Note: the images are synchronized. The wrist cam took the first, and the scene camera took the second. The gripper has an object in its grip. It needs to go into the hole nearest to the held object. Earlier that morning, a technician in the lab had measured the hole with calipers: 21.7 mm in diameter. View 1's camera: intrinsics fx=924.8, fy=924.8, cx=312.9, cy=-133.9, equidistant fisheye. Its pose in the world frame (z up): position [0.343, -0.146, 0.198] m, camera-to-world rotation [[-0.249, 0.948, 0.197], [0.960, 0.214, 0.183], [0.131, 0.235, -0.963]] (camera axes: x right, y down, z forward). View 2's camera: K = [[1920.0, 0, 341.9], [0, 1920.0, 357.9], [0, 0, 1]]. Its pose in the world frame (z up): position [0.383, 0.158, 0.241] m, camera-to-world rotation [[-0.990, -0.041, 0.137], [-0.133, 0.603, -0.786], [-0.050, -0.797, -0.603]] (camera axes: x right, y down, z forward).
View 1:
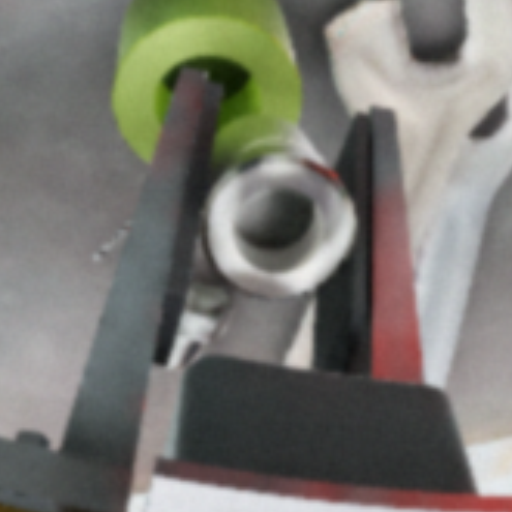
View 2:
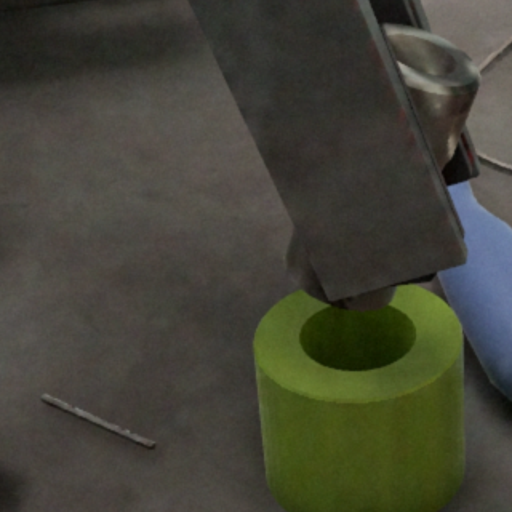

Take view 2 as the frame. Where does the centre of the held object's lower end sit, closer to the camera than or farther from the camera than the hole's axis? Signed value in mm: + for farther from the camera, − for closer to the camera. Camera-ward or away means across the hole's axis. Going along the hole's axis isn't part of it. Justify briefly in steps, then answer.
View 2: leading end at (339, 275), hole at (357, 335)
View 1: leading end at (260, 167), hole at (207, 103)
Let g be the gap along the axis, d the offset away from view 2's camera, and s the offset to the right in view 2
s ≈ -2.7 mm
In view 2 it looks 10.5 mm out along the axis: 0.8 g + 0.59 d = 10.5
In view 1 it looks 8.9 mm across the axis (right is positive): -1.0 d + 0.09 s = 8.9
Solving: g = 19.9 mm, d = -9.1 mm
Answer: -9.1
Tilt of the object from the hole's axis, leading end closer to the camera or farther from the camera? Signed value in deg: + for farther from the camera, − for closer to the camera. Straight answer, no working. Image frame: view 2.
-2
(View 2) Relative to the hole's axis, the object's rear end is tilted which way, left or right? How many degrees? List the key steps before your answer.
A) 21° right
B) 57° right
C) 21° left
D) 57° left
Leading end at (339, 275)
30 mm back along its center line: (394, 129)
If it were straight, that would be at (329, 125)
The difference has a component of 64.1 px right
At about 6.06 px/mm, that's 64.1 / 6.06 = 10.6 mm
Its rear end leans asin(10.6 / 30) = 21° that way, so its leading end points left
Answer: A
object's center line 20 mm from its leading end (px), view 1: (268, 191)
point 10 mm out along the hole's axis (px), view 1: (209, 127)
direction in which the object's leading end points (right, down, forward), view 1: [-0.12, 0.12, 0.98]
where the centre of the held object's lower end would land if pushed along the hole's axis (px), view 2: (344, 366)
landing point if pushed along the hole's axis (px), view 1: (252, 116)
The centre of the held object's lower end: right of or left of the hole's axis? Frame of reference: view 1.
right
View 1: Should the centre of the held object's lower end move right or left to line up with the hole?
left
